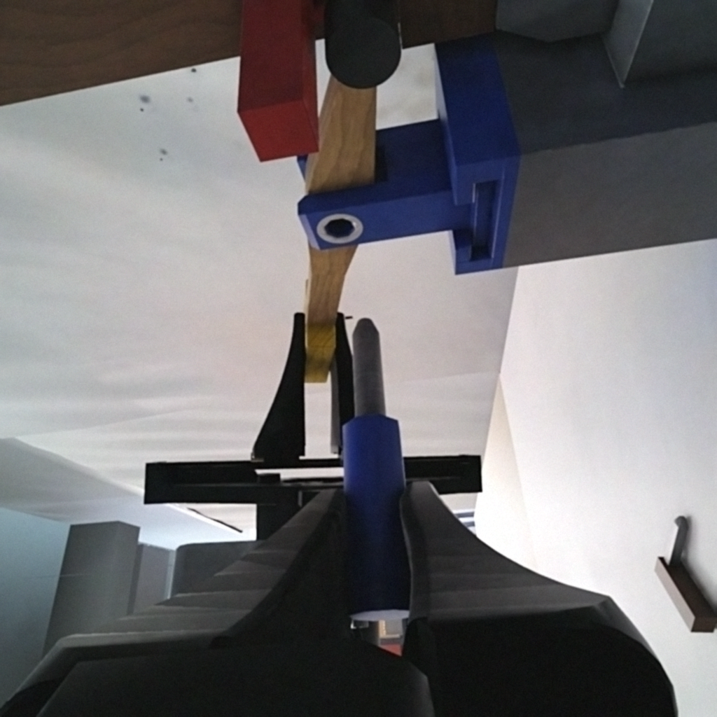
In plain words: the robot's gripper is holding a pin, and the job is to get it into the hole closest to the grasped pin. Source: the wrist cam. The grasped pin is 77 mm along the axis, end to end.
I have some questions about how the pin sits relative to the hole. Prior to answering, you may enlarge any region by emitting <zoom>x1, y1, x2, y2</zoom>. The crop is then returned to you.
<zoom>160, 140, 490, 470</zoom>
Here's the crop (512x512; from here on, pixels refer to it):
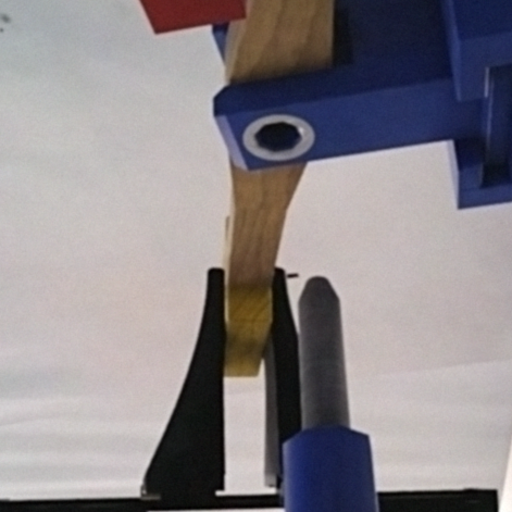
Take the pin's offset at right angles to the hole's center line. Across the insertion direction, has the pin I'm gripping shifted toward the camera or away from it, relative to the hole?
It has shifted toward the camera.
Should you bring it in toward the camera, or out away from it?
Out away from it
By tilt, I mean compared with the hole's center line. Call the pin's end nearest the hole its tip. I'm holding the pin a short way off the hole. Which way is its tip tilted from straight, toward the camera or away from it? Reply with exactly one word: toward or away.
away
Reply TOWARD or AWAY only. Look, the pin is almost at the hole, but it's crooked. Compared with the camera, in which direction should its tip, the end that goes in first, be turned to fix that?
TOWARD
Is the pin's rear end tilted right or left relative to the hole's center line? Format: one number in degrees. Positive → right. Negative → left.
-1
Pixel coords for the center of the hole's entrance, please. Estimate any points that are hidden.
(278, 138)
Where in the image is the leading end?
(317, 282)
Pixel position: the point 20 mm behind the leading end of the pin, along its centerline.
(323, 372)
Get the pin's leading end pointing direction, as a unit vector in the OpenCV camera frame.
[-0.04, -0.82, 0.57]
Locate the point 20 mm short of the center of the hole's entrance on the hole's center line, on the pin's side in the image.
(284, 219)
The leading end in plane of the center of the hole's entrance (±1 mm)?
no
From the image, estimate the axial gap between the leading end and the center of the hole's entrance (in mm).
37 mm
